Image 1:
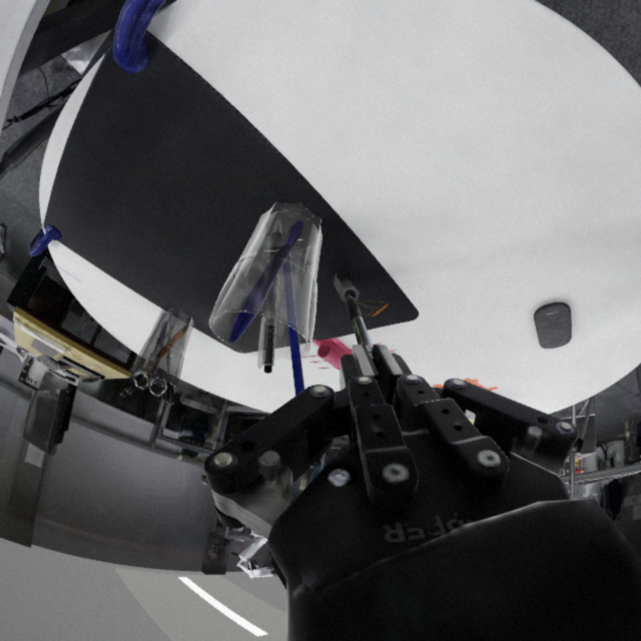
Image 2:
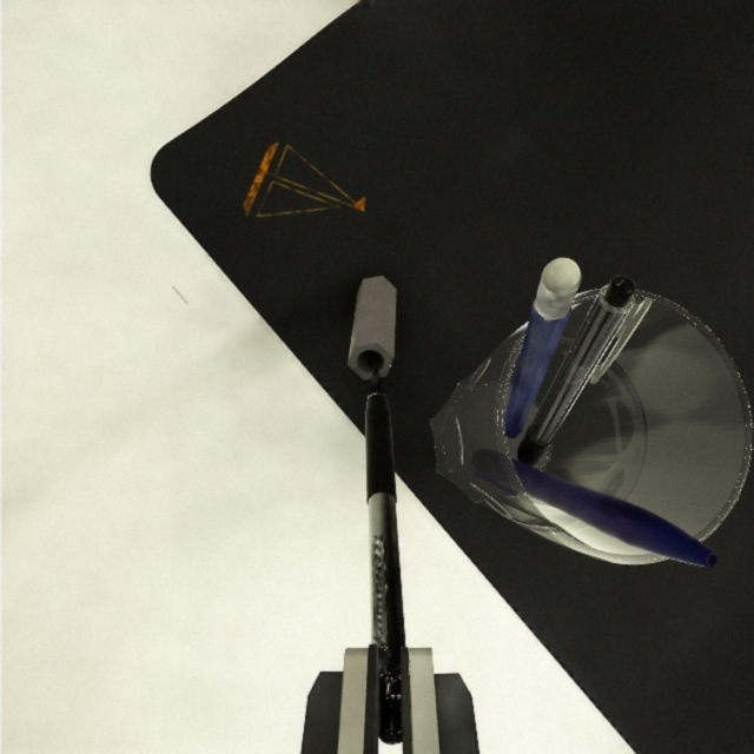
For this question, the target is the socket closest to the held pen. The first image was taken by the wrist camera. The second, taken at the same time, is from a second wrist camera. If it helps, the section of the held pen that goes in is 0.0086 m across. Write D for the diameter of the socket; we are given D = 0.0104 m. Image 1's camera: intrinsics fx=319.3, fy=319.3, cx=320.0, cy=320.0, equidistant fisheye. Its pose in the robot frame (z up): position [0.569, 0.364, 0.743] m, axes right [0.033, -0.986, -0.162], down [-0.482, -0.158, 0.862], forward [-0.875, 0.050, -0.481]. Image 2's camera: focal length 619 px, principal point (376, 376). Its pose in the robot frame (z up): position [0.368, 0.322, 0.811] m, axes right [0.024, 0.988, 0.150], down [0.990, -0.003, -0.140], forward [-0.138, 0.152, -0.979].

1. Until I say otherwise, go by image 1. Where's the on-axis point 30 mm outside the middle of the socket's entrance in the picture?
(356, 304)
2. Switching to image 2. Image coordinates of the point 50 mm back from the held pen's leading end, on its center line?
(379, 459)
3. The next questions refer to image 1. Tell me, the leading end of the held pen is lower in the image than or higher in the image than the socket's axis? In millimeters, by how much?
higher, 0.9 mm
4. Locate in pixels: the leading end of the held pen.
(348, 295)
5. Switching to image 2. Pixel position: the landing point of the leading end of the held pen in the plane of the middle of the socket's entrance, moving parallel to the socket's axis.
(376, 363)
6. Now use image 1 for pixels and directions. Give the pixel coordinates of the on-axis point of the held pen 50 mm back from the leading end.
(354, 312)
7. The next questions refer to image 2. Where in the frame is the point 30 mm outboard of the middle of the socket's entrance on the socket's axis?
(366, 409)
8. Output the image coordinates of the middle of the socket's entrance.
(370, 361)
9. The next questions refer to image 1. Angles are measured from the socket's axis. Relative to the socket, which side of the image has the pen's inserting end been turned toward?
Right
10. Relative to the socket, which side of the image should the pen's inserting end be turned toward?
Left
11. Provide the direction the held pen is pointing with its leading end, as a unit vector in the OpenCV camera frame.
[0.00, -0.33, 0.95]
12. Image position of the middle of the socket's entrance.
(350, 295)
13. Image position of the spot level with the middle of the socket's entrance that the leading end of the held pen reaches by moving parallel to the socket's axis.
(347, 294)
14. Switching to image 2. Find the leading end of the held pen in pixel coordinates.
(375, 370)
